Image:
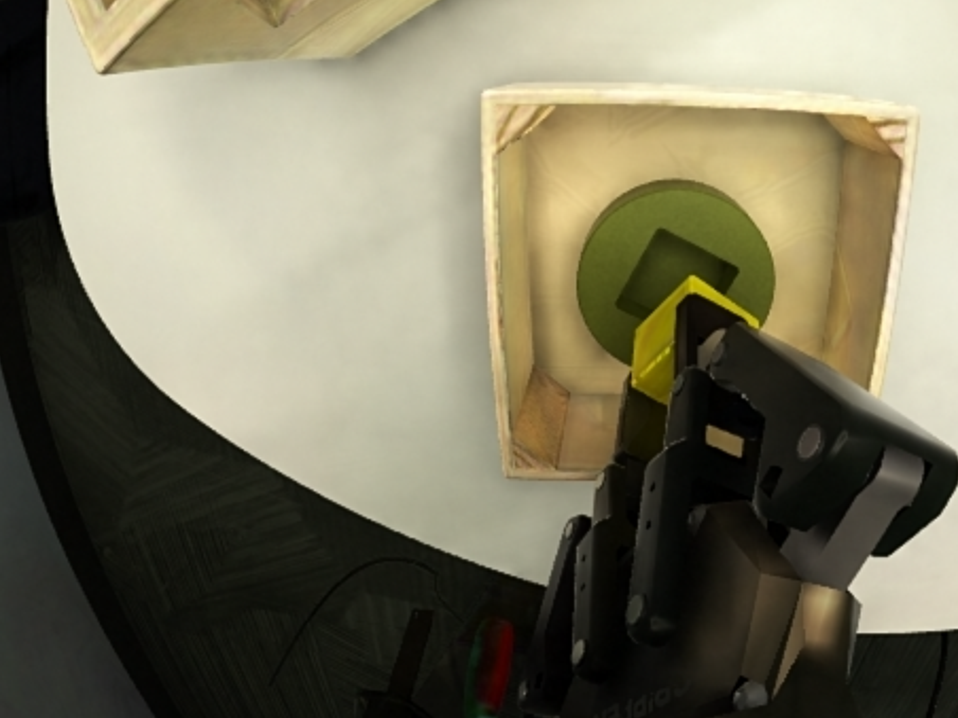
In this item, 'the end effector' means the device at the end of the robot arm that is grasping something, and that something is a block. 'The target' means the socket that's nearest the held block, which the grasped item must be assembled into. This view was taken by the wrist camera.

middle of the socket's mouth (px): [676, 287]
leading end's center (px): [696, 325]
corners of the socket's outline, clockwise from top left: [658, 225], [741, 268], [693, 345], [613, 306]
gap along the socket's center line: 23.3 mm
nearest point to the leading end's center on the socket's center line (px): [681, 310]
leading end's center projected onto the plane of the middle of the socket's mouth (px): [690, 301]
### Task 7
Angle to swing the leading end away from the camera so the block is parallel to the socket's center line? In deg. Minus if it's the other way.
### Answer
13.3
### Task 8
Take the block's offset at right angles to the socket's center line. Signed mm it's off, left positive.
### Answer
-3.8 mm
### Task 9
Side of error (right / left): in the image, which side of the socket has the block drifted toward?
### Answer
Right
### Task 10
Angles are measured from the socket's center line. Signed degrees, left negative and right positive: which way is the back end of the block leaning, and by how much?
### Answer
-7.0°
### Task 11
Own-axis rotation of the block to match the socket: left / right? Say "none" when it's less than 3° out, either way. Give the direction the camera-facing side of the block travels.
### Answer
left
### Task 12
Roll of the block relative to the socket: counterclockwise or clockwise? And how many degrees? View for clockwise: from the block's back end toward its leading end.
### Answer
10.0° clockwise
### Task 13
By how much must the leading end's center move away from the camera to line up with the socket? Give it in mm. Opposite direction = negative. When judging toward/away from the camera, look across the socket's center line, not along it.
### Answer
-6.4
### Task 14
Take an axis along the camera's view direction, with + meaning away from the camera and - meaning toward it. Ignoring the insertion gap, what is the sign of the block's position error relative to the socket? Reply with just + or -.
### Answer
+
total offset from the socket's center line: 7.5 mm
